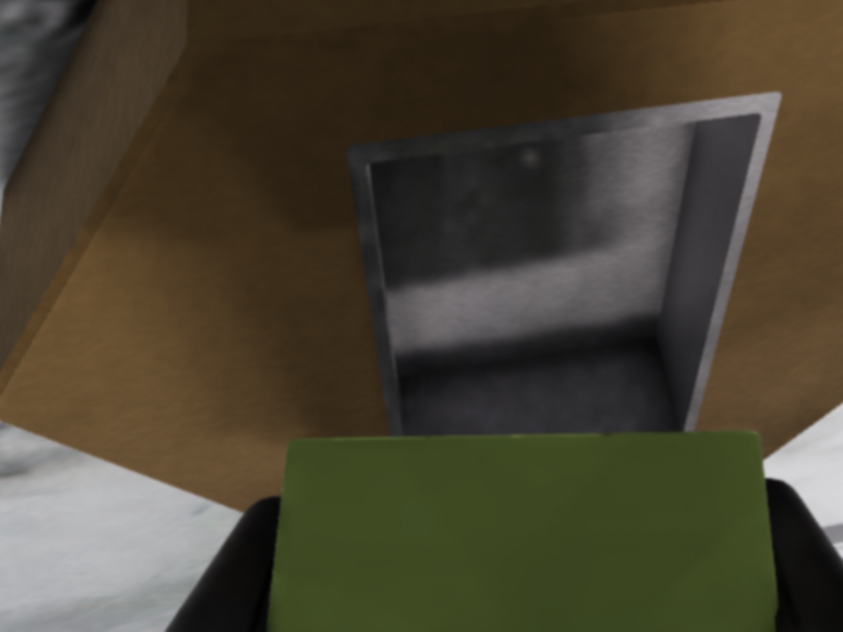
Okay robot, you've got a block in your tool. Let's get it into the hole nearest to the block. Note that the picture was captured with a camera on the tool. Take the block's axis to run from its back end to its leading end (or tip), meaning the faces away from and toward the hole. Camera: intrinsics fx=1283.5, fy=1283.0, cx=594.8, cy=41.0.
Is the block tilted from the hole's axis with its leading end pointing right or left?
right
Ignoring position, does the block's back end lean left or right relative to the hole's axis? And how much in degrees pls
left, 9.8°
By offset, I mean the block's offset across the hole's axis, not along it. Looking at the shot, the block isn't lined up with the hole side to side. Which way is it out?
Left
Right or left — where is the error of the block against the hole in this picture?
Left
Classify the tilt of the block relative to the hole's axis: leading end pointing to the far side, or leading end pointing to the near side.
near side
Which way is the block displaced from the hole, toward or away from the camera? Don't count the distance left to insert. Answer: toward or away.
toward
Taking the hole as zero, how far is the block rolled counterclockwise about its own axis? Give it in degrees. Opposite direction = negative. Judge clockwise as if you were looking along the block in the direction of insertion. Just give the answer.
1.7
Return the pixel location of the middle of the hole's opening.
[556, 329]
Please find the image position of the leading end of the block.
[528, 557]
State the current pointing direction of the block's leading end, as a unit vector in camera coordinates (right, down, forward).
[-0.03, -0.81, 0.59]
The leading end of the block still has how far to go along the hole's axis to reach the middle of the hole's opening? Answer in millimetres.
23.1 mm
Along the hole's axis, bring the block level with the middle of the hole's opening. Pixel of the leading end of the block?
[490, 322]
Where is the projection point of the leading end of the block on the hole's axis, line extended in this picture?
[602, 557]
